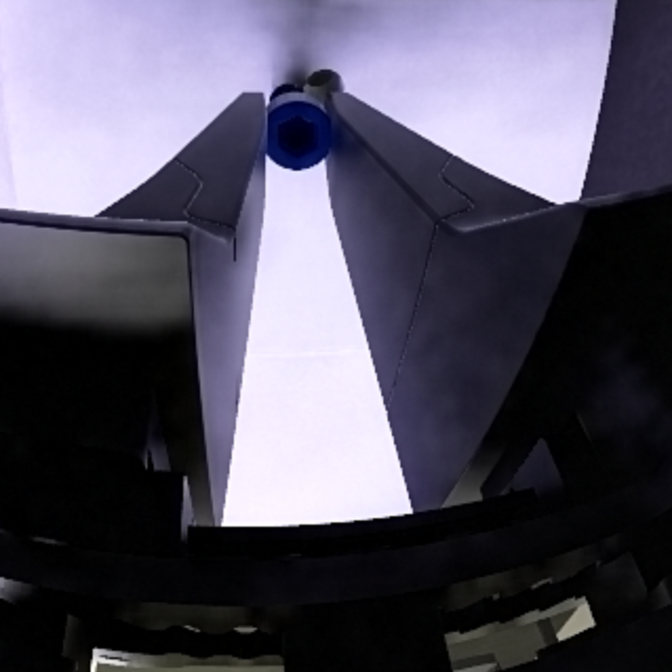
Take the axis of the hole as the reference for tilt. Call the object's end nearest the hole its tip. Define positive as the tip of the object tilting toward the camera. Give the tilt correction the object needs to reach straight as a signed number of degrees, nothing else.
9
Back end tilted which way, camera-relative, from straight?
Toward the camera.
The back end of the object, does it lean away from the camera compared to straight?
No
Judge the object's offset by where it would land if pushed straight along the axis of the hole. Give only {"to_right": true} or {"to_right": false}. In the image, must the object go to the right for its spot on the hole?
{"to_right": true}
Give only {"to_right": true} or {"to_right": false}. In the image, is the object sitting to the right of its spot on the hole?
{"to_right": false}
